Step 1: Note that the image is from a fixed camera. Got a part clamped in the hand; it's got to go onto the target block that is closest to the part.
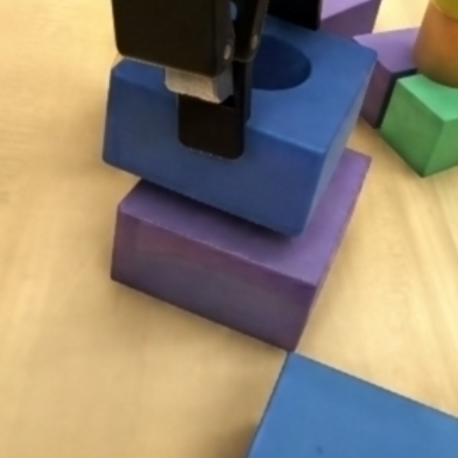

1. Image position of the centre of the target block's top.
(258, 177)
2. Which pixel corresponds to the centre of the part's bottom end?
(241, 140)
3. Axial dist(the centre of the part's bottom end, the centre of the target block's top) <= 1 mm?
no
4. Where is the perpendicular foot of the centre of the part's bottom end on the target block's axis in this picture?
(263, 159)
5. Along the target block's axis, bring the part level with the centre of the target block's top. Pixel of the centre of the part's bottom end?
(237, 158)
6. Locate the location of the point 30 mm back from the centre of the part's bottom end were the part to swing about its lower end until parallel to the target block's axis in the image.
(254, 77)
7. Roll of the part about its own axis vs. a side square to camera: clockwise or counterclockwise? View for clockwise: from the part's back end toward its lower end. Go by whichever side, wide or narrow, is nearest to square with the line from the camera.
clockwise
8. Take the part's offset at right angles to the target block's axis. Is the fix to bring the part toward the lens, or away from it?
Toward the lens, 9 mm.
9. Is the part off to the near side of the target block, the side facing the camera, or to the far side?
far
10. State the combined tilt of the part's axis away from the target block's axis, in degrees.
1°
